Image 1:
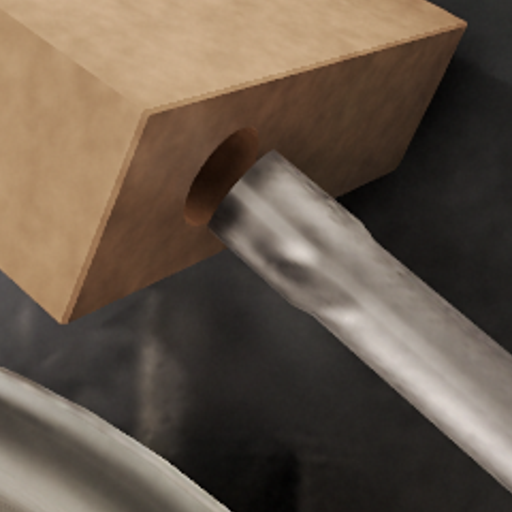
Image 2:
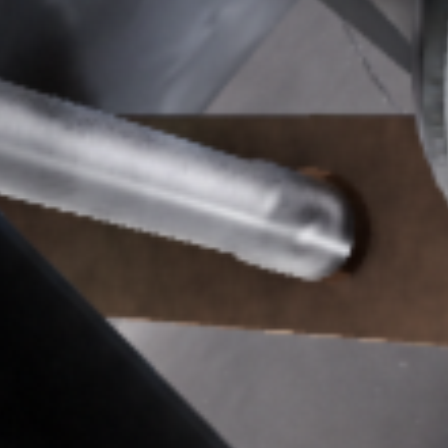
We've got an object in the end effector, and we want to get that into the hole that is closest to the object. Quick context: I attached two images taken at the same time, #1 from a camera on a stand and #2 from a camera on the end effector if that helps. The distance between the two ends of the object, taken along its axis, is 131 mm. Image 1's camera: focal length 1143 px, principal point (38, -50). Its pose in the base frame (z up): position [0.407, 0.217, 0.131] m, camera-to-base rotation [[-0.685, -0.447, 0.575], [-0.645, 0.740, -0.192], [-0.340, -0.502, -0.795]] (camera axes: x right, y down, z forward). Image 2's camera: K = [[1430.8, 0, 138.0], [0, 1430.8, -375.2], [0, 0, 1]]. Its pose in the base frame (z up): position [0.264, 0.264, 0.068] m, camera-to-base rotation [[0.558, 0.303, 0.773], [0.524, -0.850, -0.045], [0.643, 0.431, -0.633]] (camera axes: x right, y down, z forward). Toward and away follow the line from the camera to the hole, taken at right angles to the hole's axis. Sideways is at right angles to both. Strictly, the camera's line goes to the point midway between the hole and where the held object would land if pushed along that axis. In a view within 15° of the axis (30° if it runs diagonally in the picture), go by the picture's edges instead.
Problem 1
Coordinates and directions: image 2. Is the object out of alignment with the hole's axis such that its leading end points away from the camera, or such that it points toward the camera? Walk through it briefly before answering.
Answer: Leading end at (312, 225)
50 mm back along its center line: (70, 152)
If it were straight, that would be at (107, 235)
The difference has a component of 40.8 px away from the camera
At about 7.02 px/mm, that's 40.8 / 7.02 = 5.8 mm
Its tail end leans asin(5.8 / 50) = 7° that way, so its leading end points toward the camera
Answer: Toward
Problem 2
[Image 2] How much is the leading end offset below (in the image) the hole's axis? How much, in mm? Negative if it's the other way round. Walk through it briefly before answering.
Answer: Leading end at (312, 225), hole at (319, 222)
Gap along the axis ≈ 3.0 mm
Pushed straight in, it lands at (322, 225)
Its miss has a component of 3.1 px down in the image
Scale that way ≈ 7.65 px/mm
Offset = 3.1 / 7.65 = 0.4 mm
Answer: 0.4
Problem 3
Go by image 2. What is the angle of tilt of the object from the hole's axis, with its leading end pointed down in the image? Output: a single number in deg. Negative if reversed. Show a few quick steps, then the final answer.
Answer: Leading end at (312, 225)
50 mm back along its center line: (70, 152)
If it were straight, that would be at (107, 235)
The difference has a component of 85.9 px up in the image
At about 9.28 px/mm, that's 85.9 / 9.28 = 9.3 mm
Its tail end leans asin(9.3 / 50) = 11° that way, so its leading end points down in the image
Answer: 11
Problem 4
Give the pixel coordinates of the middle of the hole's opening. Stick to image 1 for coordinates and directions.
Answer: (223, 178)
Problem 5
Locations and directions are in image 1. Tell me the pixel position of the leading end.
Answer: (241, 190)
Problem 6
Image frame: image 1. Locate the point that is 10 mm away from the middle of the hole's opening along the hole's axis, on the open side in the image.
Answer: (287, 224)
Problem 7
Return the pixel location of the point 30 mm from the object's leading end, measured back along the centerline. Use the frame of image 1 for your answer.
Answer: (444, 366)
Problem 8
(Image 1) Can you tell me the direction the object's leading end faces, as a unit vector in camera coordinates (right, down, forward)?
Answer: [-0.70, -0.59, 0.41]
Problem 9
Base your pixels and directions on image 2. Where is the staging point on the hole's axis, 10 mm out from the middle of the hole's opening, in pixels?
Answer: (286, 223)
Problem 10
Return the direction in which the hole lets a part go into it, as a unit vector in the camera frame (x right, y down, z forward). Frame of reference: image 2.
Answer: [0.56, 0.30, 0.77]
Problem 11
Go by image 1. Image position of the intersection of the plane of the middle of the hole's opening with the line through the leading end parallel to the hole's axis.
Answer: (223, 177)
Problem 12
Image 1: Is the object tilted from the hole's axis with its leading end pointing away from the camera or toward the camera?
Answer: Toward
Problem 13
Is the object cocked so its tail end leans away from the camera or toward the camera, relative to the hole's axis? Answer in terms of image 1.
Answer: Away
